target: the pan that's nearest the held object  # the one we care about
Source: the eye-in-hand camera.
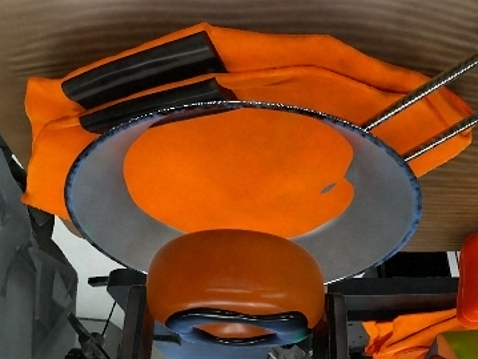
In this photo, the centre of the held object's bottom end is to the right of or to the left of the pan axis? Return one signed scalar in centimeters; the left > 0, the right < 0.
0.13
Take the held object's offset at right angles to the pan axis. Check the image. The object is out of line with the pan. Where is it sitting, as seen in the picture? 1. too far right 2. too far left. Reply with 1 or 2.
2
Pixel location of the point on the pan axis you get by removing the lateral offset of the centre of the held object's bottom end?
(240, 269)
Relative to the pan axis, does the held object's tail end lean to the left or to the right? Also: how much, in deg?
0 degrees
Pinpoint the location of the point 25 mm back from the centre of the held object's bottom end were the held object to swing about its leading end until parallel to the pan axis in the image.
(233, 330)
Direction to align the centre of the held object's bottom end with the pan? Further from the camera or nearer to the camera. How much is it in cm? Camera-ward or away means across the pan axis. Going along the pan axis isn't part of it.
Further, 0.67 cm
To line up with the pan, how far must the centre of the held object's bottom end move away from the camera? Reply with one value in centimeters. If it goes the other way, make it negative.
0.67
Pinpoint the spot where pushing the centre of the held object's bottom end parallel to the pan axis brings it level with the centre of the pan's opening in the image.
(239, 225)
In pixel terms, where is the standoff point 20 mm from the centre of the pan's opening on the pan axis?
(240, 282)
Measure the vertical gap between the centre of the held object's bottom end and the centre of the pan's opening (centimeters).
1.46 cm
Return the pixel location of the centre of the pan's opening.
(242, 234)
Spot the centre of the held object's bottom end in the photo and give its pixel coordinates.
(237, 261)
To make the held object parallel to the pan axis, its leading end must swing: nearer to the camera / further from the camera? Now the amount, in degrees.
Further, 1 degree
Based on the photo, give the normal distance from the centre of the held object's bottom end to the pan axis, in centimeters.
0.69 cm
